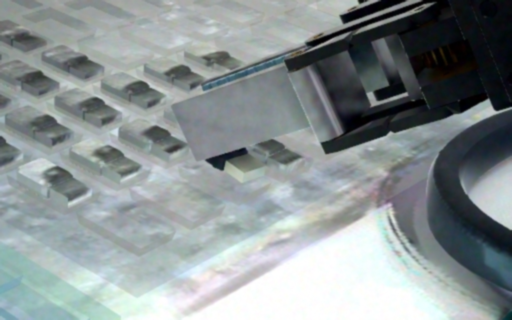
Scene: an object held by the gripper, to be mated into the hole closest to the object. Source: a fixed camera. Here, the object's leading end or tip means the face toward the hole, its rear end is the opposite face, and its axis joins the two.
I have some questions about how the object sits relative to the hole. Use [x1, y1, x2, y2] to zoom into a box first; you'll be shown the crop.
[150, 90, 340, 280]
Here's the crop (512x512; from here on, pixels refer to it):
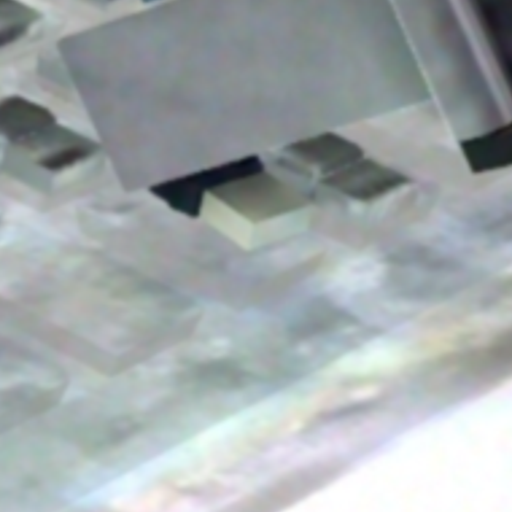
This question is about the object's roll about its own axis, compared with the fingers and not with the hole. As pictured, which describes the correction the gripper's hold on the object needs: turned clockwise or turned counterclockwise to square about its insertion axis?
It needs to be turned counterclockwise.
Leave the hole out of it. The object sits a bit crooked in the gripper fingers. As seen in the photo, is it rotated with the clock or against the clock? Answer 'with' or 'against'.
with
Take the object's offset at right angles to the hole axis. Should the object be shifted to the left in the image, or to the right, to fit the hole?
It should be shifted to the left.
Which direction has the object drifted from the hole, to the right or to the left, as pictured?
It has drifted to the right.
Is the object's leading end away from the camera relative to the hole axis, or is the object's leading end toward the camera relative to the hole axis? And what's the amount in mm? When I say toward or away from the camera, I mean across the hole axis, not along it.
7.8 mm toward
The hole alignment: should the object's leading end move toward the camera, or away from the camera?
Away
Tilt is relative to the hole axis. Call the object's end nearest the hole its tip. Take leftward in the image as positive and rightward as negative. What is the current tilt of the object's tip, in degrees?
6°
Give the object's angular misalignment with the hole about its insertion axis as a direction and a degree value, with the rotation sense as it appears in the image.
clockwise 5 deg
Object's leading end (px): (206, 200)
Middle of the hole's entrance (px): (199, 223)
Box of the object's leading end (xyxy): [112, 145, 303, 256]
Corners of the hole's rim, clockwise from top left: (67, 201), (156, 161), (333, 245), (246, 289)
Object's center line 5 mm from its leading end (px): (212, 170)
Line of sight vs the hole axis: 62 degrees
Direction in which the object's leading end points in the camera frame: [-0.20, 0.85, 0.48]
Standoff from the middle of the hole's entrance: 8.1 mm
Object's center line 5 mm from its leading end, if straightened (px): (208, 169)
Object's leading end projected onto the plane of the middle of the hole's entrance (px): (201, 249)
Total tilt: 6 degrees
